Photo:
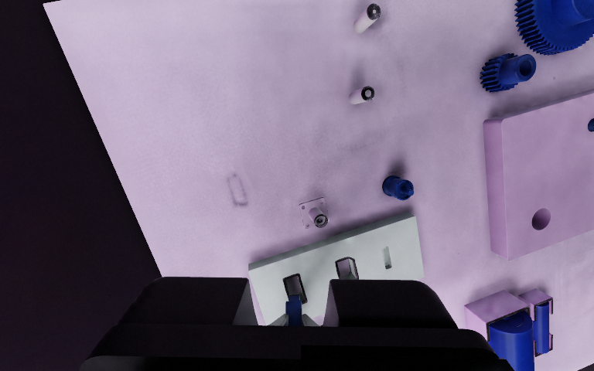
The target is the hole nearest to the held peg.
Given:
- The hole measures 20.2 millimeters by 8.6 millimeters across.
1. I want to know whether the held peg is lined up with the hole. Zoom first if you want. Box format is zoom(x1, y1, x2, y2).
zoom(240, 260, 340, 360)
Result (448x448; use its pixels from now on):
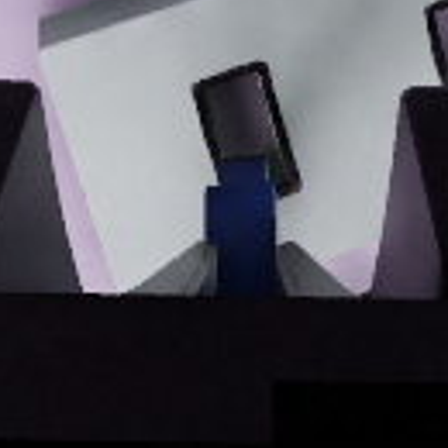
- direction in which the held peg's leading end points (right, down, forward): [0.02, -0.12, 0.99]
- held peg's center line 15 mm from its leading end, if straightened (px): [270, 292]
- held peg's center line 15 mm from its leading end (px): [247, 285]
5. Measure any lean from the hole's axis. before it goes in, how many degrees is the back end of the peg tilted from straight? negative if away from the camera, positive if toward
+7.5°
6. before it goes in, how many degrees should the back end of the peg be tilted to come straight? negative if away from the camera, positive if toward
-7.5°
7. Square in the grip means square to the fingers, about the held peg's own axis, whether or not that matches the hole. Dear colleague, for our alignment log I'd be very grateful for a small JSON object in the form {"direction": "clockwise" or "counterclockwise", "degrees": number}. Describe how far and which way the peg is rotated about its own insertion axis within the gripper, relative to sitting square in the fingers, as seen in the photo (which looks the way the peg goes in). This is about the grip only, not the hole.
{"direction": "counterclockwise", "degrees": 6.6}
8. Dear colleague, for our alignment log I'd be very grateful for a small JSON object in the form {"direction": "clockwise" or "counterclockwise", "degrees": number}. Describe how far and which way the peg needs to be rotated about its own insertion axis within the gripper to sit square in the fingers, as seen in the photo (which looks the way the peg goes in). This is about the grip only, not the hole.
{"direction": "clockwise", "degrees": 6.6}
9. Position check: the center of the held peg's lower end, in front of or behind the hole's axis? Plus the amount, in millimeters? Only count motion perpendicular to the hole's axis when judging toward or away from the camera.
behind, 8.5 mm
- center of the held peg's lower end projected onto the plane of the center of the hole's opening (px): [243, 192]
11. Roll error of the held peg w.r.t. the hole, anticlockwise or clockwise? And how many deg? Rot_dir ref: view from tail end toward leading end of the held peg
clockwise, 8.6°
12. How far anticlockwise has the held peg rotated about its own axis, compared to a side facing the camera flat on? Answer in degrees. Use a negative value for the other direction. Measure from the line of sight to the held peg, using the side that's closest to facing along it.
8.1
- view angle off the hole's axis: 35.8°
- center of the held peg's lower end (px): [249, 215]
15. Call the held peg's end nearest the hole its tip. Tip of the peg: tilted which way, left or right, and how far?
10.2° to the right
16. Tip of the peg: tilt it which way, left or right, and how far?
10.2° to the left
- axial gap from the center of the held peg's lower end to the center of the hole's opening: 5.1 mm
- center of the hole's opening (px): [247, 138]
